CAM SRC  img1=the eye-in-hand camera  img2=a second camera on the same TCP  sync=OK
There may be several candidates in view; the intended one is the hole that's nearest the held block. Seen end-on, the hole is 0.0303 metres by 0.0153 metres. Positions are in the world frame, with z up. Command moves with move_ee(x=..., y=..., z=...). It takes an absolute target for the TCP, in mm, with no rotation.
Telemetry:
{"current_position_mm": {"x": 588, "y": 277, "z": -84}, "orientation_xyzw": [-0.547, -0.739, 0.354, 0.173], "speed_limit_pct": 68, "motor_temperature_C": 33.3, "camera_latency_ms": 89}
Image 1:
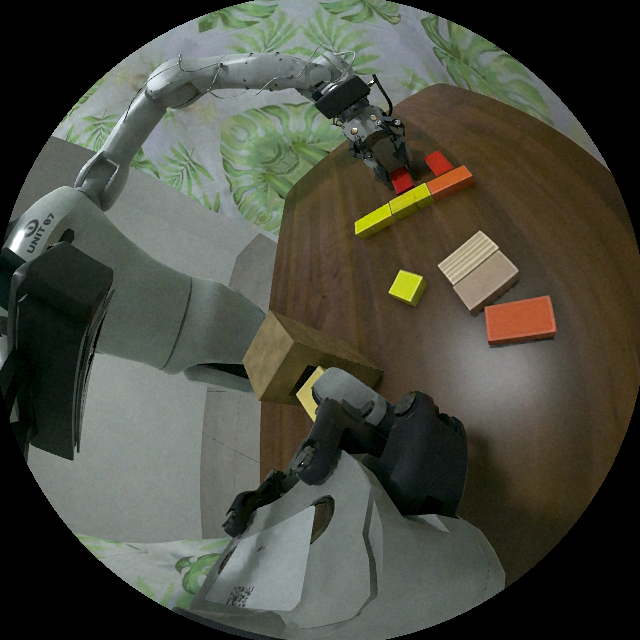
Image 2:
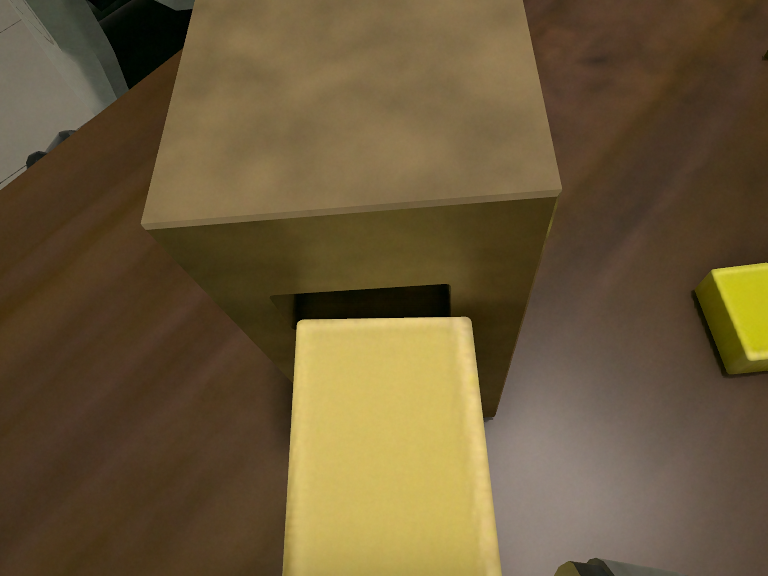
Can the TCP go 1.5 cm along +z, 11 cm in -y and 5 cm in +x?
move_ee(x=638, y=167, z=-69)
